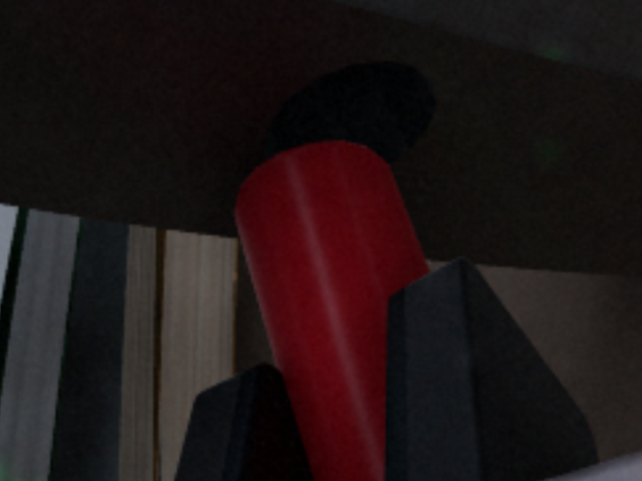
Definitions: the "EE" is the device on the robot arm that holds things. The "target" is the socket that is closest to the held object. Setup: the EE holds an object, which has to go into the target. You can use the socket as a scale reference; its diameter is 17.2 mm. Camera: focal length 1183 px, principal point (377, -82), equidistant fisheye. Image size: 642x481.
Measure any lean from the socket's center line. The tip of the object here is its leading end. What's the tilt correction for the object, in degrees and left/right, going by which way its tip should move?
3.2° left
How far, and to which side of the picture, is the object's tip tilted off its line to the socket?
3.2° to the right
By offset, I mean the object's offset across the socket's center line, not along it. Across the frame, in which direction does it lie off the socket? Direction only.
left
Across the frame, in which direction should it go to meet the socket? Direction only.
right
